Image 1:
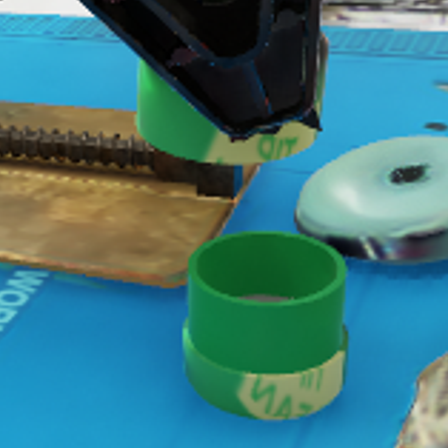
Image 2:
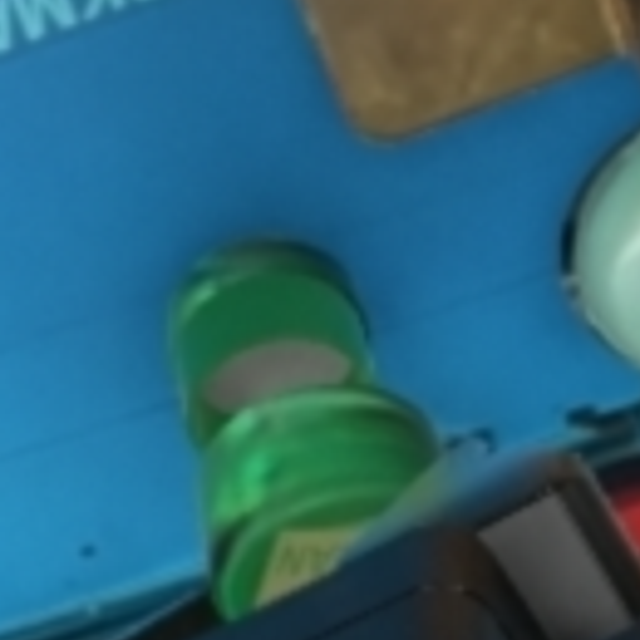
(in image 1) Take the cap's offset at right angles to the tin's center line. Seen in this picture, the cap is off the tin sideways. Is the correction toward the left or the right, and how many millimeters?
Toward the right, 6.7 mm
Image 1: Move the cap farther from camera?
No
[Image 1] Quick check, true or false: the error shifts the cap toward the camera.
False
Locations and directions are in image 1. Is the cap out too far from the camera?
Yes
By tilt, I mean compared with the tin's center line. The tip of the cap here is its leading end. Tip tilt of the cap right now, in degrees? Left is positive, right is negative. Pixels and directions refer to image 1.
+4°
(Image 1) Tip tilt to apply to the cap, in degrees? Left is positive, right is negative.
-4°
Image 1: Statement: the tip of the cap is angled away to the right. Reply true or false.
false
